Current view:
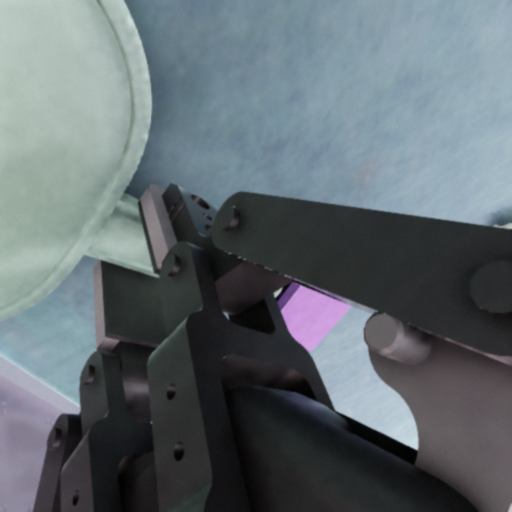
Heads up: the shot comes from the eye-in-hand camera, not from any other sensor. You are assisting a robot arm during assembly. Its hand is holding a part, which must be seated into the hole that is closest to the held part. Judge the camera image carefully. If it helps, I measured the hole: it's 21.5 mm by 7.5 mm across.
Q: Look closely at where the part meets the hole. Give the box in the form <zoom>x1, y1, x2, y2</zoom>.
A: <zoom>240, 240, 340, 340</zoom>
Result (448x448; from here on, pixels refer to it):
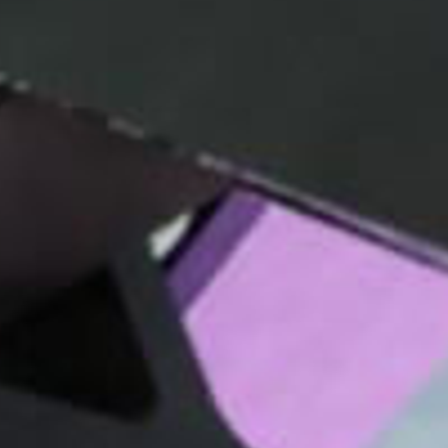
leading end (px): [157, 228]
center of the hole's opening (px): [164, 231]
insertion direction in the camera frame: [0.77, 0.19, 0.61]
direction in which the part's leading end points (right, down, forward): [0.70, 0.33, 0.63]
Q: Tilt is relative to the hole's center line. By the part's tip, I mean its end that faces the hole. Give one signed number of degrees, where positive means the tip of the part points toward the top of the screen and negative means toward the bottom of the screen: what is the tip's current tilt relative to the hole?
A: -8.2
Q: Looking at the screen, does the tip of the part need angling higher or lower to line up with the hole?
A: Higher
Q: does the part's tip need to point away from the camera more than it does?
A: no
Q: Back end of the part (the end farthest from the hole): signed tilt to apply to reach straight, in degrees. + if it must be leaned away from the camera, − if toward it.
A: 3.2°
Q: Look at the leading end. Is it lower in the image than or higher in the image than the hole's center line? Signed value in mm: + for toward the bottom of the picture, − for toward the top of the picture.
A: 0
